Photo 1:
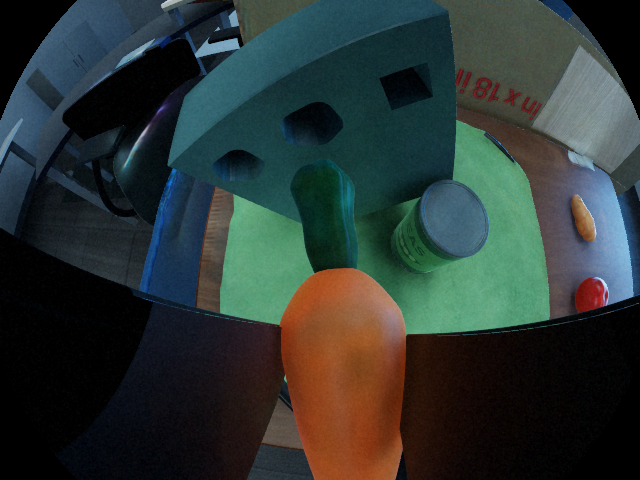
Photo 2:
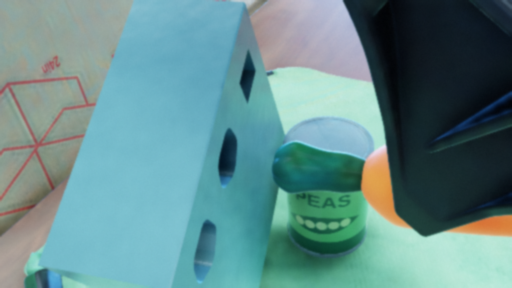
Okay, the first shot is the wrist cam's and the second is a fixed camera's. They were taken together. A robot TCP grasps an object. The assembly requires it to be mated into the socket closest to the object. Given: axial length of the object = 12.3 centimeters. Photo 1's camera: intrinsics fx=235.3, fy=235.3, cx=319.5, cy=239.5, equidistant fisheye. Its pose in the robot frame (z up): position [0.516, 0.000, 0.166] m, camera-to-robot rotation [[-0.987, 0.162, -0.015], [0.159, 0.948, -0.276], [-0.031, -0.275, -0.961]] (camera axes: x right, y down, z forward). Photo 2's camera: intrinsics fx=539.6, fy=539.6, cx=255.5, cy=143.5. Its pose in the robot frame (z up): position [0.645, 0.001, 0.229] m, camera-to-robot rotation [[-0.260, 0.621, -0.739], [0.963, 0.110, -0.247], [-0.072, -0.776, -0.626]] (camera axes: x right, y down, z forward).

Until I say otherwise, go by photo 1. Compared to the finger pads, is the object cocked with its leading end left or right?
left
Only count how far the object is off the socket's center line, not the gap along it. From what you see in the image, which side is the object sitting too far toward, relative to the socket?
The left
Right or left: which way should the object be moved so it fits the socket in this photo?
right
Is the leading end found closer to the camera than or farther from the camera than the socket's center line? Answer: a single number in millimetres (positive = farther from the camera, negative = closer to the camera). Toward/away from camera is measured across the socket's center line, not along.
0.2
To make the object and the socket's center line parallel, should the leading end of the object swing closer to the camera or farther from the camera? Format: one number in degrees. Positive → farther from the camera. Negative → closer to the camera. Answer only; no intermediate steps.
-3
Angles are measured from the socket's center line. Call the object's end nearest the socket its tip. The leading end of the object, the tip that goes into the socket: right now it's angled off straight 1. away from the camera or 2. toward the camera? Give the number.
1
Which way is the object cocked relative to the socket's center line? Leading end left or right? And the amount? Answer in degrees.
2 deg right
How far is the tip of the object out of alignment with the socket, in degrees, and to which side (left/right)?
2 degrees, right
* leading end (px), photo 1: [318, 168]
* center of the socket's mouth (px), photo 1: [312, 126]
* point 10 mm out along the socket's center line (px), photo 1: [317, 149]
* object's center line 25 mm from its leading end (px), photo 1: [331, 252]
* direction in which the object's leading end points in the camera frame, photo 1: [-0.13, -0.94, 0.32]
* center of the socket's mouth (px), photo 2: [228, 157]
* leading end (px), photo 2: [274, 165]
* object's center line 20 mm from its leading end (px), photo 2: [333, 171]
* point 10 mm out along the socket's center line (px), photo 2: [255, 160]
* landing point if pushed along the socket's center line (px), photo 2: [227, 159]
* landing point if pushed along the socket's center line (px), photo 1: [310, 127]
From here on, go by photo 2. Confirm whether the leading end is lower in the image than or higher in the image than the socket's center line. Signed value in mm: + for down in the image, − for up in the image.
0.7
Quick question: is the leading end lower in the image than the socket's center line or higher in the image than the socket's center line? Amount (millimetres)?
0.7 mm lower
